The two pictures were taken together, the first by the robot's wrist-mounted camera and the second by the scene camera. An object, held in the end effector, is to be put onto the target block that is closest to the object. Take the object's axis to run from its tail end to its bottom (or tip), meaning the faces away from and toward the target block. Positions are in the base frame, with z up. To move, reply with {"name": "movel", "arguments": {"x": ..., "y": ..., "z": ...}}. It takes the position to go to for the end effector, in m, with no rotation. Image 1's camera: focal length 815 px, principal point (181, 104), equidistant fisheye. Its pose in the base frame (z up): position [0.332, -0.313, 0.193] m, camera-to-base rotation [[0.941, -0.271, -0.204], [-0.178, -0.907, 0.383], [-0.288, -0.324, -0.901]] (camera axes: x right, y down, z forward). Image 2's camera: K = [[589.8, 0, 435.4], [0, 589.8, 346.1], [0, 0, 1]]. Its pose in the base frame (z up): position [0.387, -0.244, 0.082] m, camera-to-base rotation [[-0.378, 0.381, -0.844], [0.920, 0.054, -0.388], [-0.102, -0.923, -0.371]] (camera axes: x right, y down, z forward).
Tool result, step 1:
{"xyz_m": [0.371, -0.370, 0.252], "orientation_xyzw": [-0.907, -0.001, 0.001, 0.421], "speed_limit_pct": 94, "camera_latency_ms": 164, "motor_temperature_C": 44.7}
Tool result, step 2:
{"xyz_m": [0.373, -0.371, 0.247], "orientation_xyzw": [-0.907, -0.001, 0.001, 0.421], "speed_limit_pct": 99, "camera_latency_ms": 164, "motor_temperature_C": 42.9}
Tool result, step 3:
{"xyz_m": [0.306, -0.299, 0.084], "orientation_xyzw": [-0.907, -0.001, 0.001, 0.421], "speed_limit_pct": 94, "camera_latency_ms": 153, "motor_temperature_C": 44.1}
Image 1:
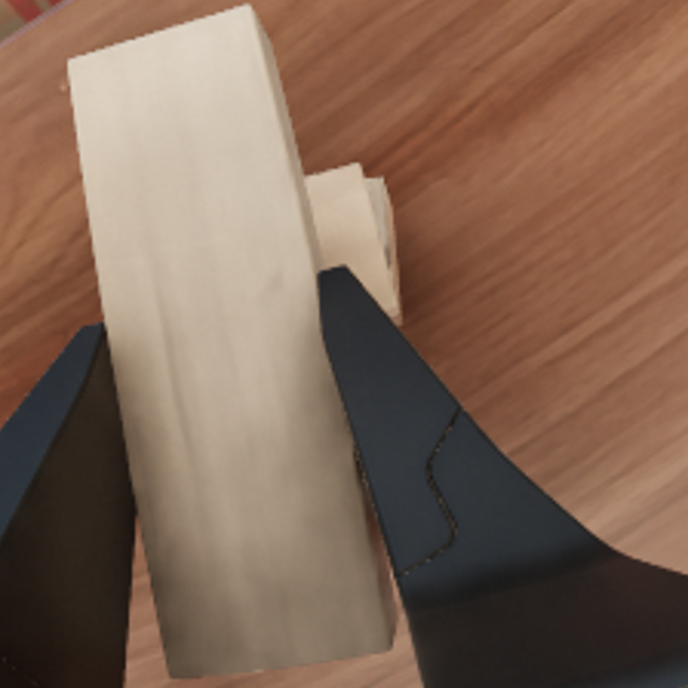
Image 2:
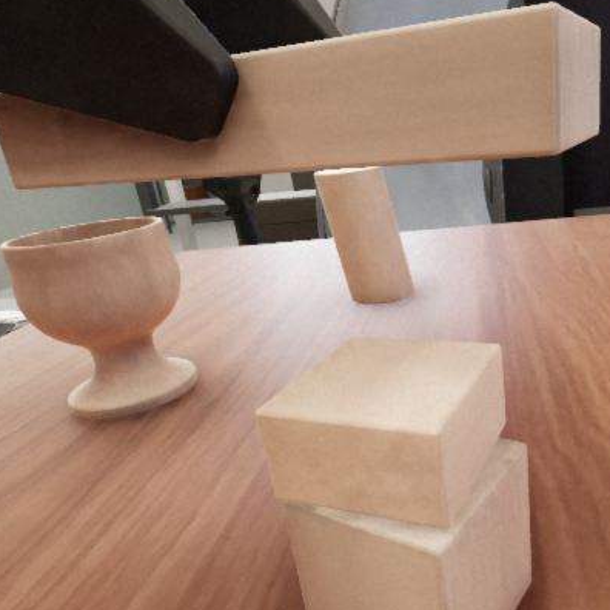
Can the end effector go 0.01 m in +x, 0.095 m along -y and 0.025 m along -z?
{"name": "movel", "arguments": {"x": 0.316, "y": -0.394, "z": 0.059}}
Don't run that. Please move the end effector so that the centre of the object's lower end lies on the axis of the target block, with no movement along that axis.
{"name": "movel", "arguments": {"x": 0.314, "y": -0.283, "z": 0.084}}
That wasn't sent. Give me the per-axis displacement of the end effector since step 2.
[-0.067, 0.072, -0.163]
